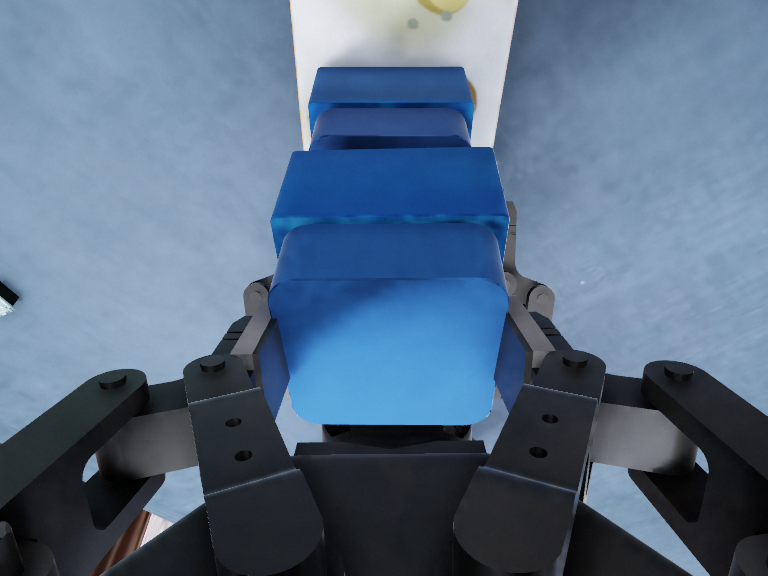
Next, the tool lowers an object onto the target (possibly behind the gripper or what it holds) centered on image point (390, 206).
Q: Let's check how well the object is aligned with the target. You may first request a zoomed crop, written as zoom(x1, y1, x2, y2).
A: zoom(220, 0, 670, 450)
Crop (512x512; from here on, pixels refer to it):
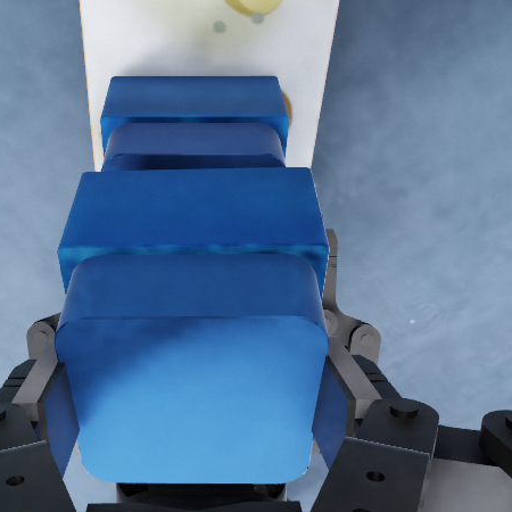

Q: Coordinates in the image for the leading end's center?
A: (197, 263)

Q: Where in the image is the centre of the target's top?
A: (193, 235)

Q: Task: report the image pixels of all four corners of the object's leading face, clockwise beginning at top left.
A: (80, 170), (312, 166), (293, 339), (107, 340)

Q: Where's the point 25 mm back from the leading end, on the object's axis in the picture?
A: (196, 316)

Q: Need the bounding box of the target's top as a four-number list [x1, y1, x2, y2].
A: [96, 152, 291, 303]

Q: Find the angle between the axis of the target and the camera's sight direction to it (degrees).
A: 33

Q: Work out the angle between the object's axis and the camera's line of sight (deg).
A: 36

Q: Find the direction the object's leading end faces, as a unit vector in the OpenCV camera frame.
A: [0.03, -0.67, 0.74]

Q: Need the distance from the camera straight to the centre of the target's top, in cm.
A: 21.3 cm

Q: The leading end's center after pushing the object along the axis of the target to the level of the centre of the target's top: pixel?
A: (197, 227)

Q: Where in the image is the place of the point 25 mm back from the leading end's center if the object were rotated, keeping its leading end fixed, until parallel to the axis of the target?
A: (197, 316)

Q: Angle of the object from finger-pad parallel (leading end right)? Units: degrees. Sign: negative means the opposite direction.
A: 2

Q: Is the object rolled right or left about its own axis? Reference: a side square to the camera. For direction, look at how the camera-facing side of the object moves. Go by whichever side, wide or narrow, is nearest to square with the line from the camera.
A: Left

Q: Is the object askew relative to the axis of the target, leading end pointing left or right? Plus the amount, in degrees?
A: 1° right

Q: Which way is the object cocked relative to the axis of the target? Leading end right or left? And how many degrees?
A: 1° right

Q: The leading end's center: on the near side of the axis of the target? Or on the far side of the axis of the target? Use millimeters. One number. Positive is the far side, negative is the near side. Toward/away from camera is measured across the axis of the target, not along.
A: -3

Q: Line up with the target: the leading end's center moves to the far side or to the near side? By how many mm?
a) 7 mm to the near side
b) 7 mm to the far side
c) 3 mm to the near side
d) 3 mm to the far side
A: d

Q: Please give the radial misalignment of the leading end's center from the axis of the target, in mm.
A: 3
